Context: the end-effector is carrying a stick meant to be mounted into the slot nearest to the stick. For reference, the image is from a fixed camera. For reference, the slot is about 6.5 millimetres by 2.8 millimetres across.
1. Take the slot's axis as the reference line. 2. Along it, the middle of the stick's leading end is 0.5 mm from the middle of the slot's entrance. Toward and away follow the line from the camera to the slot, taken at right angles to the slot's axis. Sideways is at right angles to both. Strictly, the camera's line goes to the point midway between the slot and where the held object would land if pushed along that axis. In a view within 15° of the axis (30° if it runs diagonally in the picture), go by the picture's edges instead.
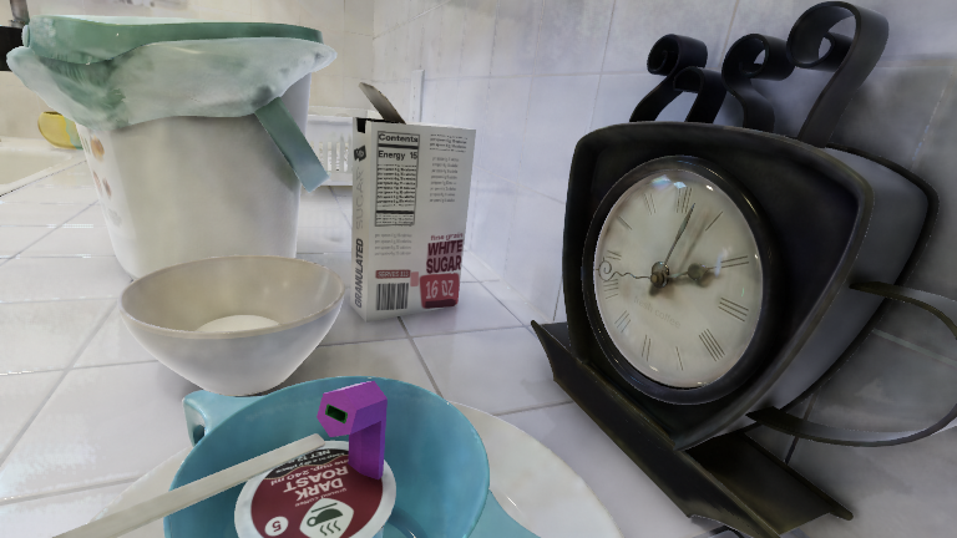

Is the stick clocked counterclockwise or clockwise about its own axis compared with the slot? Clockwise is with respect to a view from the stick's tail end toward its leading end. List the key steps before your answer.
Across its leading end, its midline runs from (315, 434) to (326, 445)
Matched to the slot, that would run from (315, 436) to (326, 443)
So it's rolled about 16° clockwise
Final answer: Clockwise
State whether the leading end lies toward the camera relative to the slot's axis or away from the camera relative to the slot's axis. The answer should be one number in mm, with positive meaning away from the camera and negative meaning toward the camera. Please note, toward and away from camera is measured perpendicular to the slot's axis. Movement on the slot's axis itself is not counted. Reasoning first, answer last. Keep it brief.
Leading end at (320, 439), slot at (336, 413)
Gap along the axis ≈ 0.5 mm
Pushed straight in, it lands at (322, 439)
Its miss has a component of 20.8 px away from the camera
Scale that way ≈ 2.72 px/mm
Offset = 20.8 / 2.72 = 7.6 mm
Final answer: 7.6
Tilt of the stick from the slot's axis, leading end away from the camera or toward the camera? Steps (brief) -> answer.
If it were straight, the stick would be seen about 42° from end-on
It's seen about 47° from end-on
Its tail end leans 47 - 42 = 5° away from the camera, so its leading end points toward the camera
Final answer: Toward
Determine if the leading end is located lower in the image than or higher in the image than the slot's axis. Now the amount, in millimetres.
5.4 mm lower
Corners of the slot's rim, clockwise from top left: (329, 405), (346, 413), (343, 422), (326, 414)
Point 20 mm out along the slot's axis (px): (285, 431)
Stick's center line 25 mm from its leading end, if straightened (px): (252, 468)
